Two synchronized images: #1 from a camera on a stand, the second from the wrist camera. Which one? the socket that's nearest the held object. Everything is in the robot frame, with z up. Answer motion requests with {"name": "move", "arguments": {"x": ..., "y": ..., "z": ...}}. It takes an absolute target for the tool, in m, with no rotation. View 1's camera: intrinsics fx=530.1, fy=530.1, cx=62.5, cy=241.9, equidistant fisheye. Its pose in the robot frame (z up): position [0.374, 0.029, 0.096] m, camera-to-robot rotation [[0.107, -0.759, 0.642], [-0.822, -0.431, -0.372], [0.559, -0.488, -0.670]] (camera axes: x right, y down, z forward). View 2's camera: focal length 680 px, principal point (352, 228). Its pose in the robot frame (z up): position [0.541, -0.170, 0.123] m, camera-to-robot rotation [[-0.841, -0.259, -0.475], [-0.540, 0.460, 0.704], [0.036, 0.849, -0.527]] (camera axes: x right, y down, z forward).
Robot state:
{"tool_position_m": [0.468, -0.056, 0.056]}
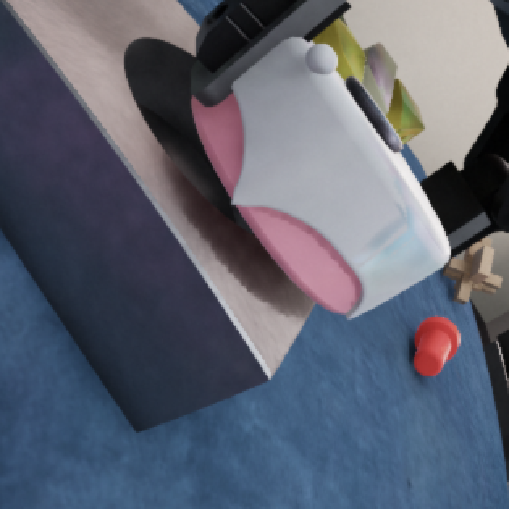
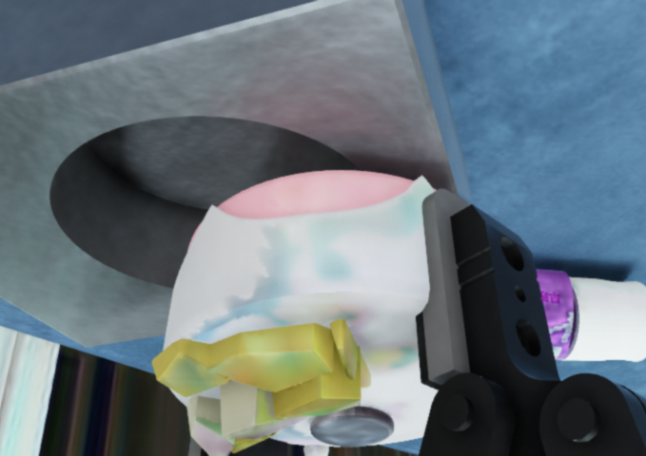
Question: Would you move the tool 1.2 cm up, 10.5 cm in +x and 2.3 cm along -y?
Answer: {"name": "move", "arguments": {"x": 0.573, "y": -0.079, "z": 0.068}}
